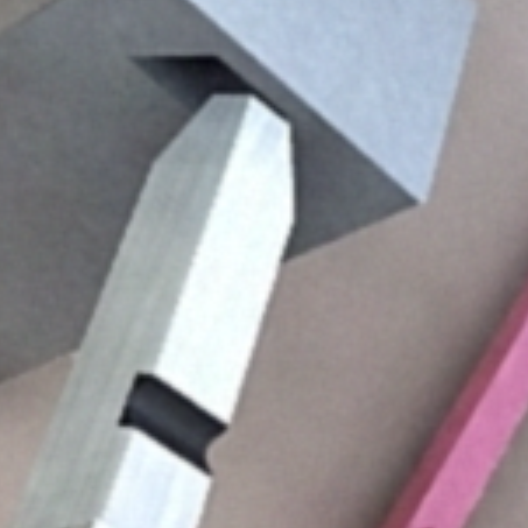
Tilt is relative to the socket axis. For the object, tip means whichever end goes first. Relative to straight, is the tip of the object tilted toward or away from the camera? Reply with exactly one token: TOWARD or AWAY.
TOWARD
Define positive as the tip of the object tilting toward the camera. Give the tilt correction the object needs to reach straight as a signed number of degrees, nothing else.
-3
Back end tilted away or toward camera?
away
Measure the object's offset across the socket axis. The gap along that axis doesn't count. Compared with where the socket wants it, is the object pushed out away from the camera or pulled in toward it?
Pulled in
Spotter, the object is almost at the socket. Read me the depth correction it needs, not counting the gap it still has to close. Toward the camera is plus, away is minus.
-1.8 mm
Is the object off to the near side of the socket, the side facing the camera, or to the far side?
near
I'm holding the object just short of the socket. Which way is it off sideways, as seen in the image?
Right.
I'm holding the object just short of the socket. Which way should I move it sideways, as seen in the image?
Left.
